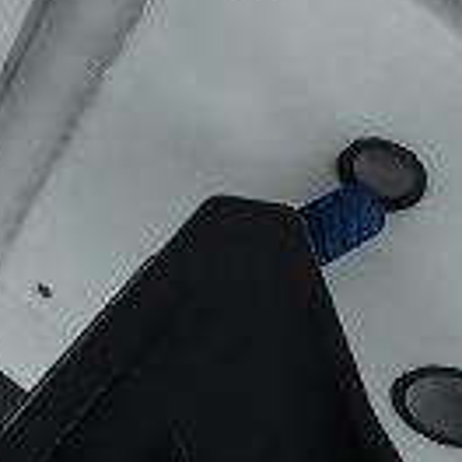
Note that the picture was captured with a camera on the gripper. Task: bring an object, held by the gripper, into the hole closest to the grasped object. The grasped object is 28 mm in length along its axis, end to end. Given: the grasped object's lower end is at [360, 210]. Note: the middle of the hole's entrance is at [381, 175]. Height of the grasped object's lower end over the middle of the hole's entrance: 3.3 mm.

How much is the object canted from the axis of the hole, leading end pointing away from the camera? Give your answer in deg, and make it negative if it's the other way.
+9

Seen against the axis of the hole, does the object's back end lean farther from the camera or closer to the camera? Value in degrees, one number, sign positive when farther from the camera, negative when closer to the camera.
-9

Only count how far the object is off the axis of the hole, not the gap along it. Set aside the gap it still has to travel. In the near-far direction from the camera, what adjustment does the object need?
Move it nearer the camera.

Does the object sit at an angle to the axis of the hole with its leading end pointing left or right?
Right

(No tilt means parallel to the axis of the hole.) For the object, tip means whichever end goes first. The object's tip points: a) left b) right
b
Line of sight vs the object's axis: 42°
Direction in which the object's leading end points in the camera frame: [0.62, -0.20, 0.76]
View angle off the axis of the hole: 43°
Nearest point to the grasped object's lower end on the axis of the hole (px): [373, 190]
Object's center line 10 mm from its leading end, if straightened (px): [336, 259]
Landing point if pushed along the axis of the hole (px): [368, 195]
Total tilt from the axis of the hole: 25°
